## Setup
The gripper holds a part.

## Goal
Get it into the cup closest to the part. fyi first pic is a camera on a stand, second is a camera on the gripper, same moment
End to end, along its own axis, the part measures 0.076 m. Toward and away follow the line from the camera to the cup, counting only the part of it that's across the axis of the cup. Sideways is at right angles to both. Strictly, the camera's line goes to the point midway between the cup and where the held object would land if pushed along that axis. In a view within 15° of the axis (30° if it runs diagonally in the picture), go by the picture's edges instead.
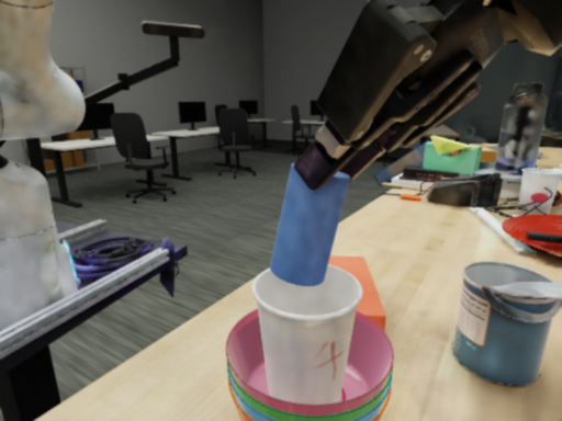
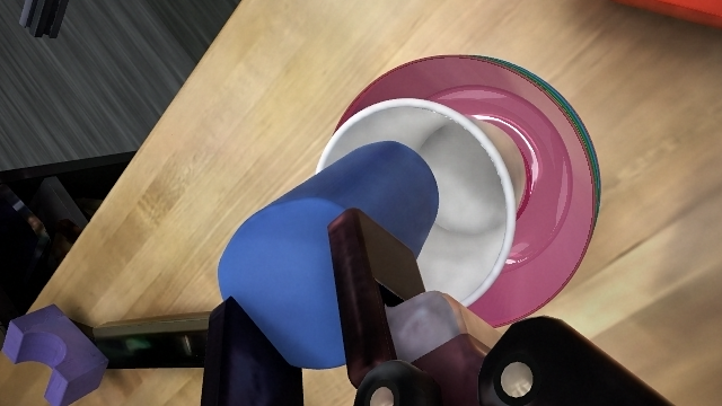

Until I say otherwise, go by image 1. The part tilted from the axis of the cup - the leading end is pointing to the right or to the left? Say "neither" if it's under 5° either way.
left

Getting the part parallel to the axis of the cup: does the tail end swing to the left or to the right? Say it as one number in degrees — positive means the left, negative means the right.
12

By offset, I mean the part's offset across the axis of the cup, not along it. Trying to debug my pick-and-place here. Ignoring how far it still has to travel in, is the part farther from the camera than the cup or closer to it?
Farther

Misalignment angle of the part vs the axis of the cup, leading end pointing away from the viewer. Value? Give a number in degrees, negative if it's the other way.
-1

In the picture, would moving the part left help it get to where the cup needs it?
No

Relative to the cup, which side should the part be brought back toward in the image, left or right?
Right

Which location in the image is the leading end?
(296, 272)

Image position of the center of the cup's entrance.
(306, 285)

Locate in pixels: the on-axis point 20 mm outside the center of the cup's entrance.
(307, 258)

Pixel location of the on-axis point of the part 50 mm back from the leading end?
(313, 206)

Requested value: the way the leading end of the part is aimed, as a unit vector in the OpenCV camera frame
[-0.21, 0.94, 0.27]

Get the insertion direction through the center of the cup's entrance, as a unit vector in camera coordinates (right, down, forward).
[0.00, 0.96, 0.28]

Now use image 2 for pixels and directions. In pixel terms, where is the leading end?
(382, 197)

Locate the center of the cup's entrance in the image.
(402, 215)

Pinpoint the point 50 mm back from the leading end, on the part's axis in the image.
(341, 244)

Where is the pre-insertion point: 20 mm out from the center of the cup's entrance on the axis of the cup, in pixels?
(379, 228)

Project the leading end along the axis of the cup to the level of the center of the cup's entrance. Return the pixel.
(389, 193)

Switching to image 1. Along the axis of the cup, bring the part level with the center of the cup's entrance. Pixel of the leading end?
(296, 281)

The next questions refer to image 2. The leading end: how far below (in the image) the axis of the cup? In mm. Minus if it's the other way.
-9

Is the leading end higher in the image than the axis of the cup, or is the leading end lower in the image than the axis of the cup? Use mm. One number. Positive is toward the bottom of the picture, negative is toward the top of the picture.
-9
